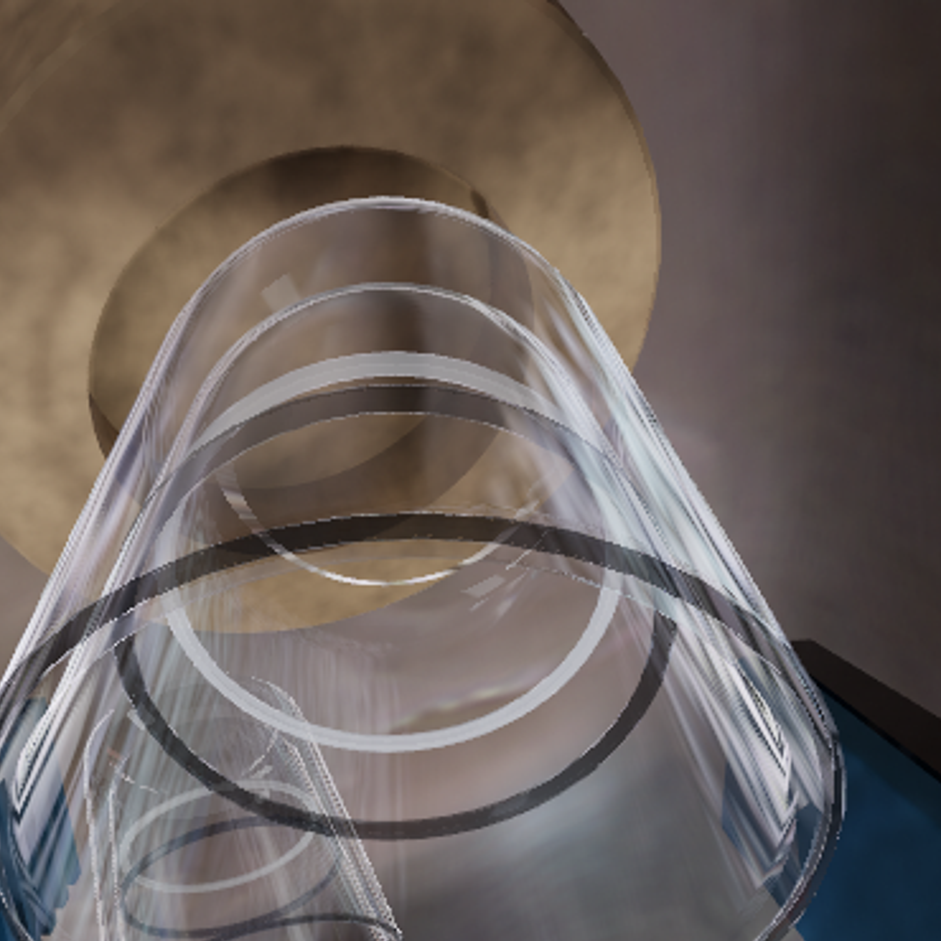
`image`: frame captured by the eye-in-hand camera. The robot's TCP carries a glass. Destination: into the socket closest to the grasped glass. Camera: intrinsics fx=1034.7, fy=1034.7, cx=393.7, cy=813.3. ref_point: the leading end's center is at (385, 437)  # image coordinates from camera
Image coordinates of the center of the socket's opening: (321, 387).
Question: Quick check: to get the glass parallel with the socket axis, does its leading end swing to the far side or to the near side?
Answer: Near side

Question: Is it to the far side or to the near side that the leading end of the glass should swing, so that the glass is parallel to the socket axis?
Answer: Near side

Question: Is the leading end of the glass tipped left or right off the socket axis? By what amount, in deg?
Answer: Right, 11°

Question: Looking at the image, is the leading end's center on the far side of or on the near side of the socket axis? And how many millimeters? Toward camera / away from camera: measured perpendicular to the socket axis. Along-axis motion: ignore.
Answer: Near side, 1.0 mm
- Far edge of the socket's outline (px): (387, 530)
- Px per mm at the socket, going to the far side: 7.3
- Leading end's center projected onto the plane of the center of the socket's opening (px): (351, 363)
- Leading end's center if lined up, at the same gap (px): (352, 461)
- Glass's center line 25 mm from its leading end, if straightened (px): (464, 611)
